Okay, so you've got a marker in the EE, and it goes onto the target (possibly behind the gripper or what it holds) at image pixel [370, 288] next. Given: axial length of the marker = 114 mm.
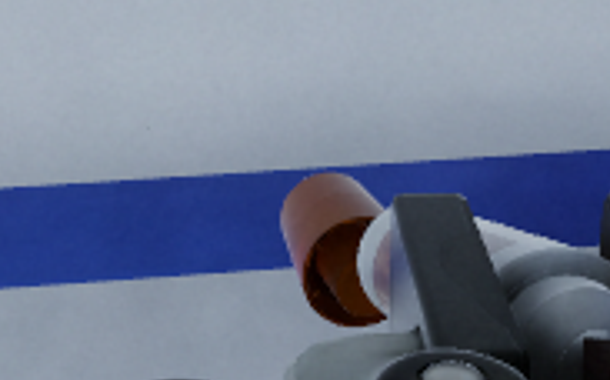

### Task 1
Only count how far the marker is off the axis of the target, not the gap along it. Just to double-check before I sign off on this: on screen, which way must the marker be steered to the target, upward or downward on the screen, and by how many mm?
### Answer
Downward, 5.9 mm
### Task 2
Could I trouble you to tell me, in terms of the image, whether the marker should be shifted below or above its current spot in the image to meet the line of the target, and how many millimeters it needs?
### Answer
Below, 5.9 mm
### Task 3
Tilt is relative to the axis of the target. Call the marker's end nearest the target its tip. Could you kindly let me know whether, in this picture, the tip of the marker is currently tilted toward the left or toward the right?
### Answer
The tip is tilted toward the right.
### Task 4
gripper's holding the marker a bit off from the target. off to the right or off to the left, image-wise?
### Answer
to the right
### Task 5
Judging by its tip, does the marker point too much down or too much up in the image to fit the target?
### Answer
down
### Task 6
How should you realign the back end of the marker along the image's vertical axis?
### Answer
Tilt it down
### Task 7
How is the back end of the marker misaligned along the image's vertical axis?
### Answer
Tilted up
